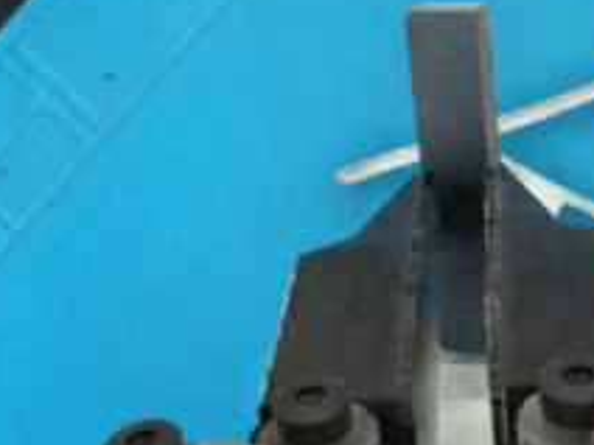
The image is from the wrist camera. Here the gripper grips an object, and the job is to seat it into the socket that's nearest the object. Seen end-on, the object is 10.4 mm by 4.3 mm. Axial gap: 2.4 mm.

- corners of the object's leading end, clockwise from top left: [450, 336], [517, 345], [506, 361], [438, 351]
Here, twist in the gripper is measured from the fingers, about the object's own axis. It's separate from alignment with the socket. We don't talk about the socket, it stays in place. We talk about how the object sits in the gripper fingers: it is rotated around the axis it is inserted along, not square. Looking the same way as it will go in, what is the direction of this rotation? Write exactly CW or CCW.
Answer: CW
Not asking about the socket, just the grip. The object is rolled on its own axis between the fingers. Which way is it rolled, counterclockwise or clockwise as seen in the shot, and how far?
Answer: Clockwise, 23°
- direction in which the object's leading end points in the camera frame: [0.11, 0.90, 0.43]
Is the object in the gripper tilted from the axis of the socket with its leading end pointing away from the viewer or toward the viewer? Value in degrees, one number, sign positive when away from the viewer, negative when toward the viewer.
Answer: 1
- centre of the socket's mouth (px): [461, 382]
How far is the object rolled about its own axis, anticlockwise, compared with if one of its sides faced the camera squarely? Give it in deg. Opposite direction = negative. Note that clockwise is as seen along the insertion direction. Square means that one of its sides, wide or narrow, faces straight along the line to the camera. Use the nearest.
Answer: -25
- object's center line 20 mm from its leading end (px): [465, 221]
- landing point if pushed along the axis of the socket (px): [478, 363]
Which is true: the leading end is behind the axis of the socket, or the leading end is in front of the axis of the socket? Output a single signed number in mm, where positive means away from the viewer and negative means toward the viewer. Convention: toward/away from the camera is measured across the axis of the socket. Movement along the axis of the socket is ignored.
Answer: 4.9
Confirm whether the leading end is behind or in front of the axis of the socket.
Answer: behind
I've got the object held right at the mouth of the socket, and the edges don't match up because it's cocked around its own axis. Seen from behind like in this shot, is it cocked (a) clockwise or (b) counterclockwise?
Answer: a
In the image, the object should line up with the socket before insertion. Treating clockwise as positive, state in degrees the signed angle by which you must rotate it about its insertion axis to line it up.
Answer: -19°
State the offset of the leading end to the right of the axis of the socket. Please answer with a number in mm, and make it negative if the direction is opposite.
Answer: 2.6
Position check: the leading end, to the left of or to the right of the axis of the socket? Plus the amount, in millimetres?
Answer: 2.6 mm right
